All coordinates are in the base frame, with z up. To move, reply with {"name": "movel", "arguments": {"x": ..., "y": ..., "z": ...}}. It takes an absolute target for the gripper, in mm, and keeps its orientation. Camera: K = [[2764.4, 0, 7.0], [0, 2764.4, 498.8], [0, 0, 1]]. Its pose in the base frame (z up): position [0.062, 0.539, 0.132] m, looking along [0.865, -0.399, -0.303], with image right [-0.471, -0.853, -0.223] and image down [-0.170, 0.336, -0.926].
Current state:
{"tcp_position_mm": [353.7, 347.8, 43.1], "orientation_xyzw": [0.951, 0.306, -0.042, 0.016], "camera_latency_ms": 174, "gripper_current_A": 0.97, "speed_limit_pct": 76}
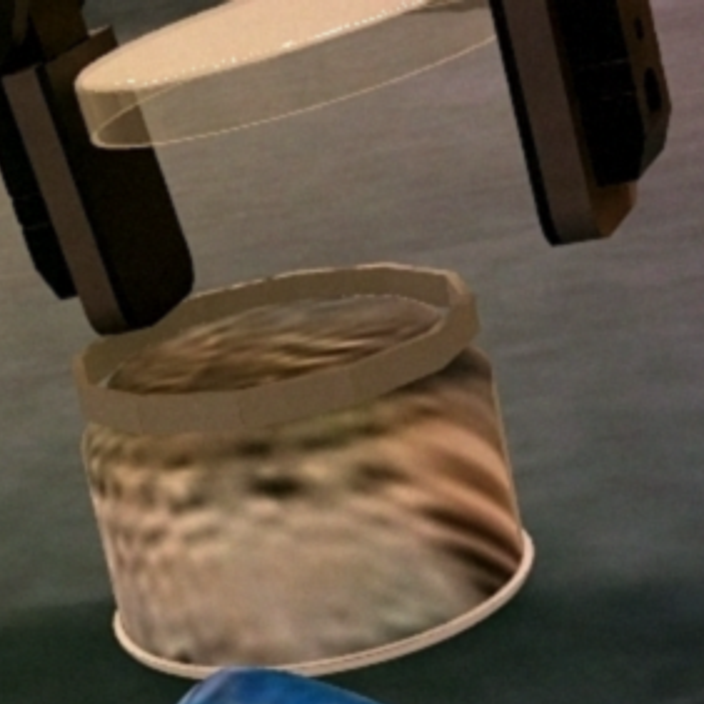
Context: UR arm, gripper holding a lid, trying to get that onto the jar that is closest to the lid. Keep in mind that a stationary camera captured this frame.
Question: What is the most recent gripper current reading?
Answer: 0.97 A
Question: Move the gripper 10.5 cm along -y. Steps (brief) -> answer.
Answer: Now at [353.7, 347.8, 43.1]
Move by [0.0, -105.0, 0.0]
x: 353.7 + 0.0 = 353.7
y: 347.8 - 105.0 = 242.8
z: 43.1 + 0.0 = 43.1
=> {"name": "movel", "arguments": {"x": 353.7, "y": 242.8, "z": 43.1}}
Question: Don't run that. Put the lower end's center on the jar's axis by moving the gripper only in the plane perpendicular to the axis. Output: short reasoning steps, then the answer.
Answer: Now at [353.7, 347.8, 43.1]
Move by [-2.8, 15.5, 0.0]
x: 353.7 - 2.8 = 350.9
y: 347.8 + 15.5 = 363.3
z: 43.1 + 0.0 = 43.1
=> {"name": "movel", "arguments": {"x": 350.9, "y": 363.3, "z": 43.1}}
